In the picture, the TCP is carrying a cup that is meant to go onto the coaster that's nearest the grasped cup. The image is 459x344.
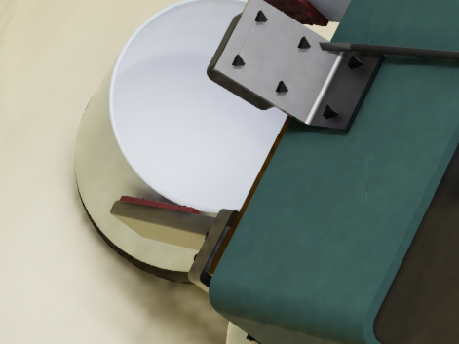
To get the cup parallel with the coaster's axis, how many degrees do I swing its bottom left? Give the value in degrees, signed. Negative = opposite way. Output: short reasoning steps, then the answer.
Bottom at (186, 161)
50 mm back along its center line: (204, 131)
If it were straight, that would be at (183, 119)
The difference has a component of 20.1 px right
At about 2.77 px/mm, that's 20.1 / 2.77 = 7.3 mm
Its back end leans asin(7.3 / 50) = 8° that way, so its bottom points left
Final answer: -8

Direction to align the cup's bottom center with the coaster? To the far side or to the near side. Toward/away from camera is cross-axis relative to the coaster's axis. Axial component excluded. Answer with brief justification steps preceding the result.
Bottom at (186, 161), coaster at (204, 157)
Gap along the axis ≈ 9.7 mm
Pushed straight on, it lands at (187, 168)
Its miss has a component of 10.8 px to the near side
Scale that way ≈ 2.46 px/mm
Offset = 10.8 / 2.46 = 4.4 mm
Final answer: far side

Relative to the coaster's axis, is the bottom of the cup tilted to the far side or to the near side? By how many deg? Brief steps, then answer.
Bottom at (186, 161)
50 mm back along its center line: (204, 131)
If it were straight, that would be at (183, 119)
The difference has a component of 12.5 px to the near side
At about 2.63 px/mm, that's 12.5 / 2.63 = 4.8 mm
Its back end leans asin(4.8 / 50) = 6° that way, so its bottom points to the far side
Final answer: 6° to the far side

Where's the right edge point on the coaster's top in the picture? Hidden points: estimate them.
(334, 150)

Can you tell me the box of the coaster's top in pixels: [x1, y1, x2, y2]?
[74, 36, 333, 282]

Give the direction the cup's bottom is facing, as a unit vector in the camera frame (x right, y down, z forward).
[-0.17, 0.17, 0.97]

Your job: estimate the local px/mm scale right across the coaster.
2.6

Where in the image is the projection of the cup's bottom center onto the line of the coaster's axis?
(203, 149)
